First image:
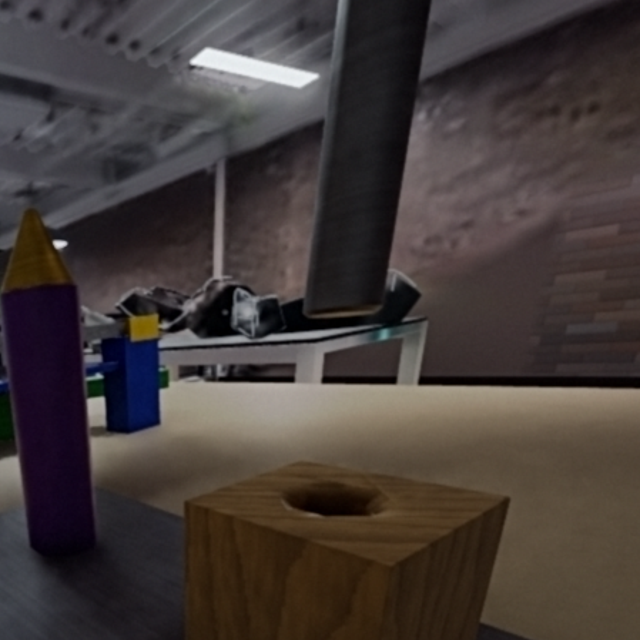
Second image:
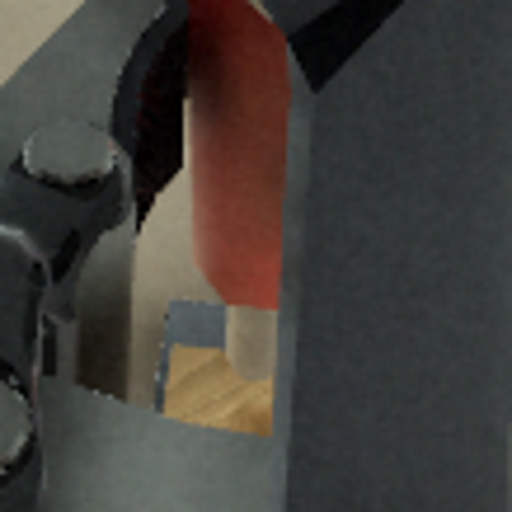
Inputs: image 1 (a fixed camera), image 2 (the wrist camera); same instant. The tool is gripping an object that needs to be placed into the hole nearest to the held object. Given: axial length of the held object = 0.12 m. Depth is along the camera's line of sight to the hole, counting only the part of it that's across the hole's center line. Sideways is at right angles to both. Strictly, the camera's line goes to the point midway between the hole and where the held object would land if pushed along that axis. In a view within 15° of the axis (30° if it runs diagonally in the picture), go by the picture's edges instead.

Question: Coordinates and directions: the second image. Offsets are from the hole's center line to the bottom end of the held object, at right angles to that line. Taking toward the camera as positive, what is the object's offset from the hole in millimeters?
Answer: -2.7 mm
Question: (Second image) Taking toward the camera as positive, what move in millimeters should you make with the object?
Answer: 2.7 mm
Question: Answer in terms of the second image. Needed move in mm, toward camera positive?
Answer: 2.7 mm
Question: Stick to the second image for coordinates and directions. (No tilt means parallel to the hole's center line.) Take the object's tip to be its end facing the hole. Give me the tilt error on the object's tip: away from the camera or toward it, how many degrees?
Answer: Away from the camera, 5°
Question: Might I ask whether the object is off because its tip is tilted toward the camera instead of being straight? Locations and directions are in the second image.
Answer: No
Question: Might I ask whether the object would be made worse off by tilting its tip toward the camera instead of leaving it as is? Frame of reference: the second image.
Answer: No
